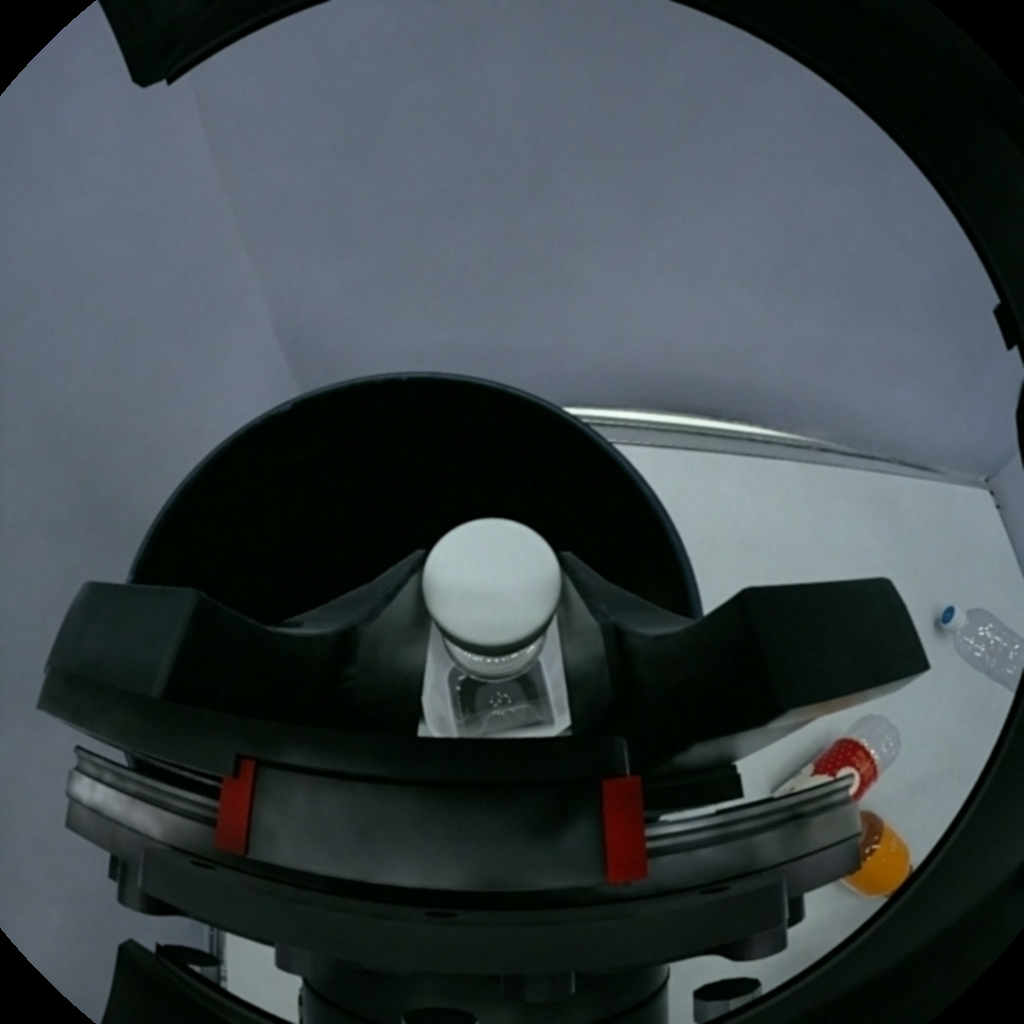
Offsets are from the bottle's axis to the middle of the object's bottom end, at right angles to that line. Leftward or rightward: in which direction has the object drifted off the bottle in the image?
Rightward
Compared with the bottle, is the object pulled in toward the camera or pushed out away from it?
Pulled in
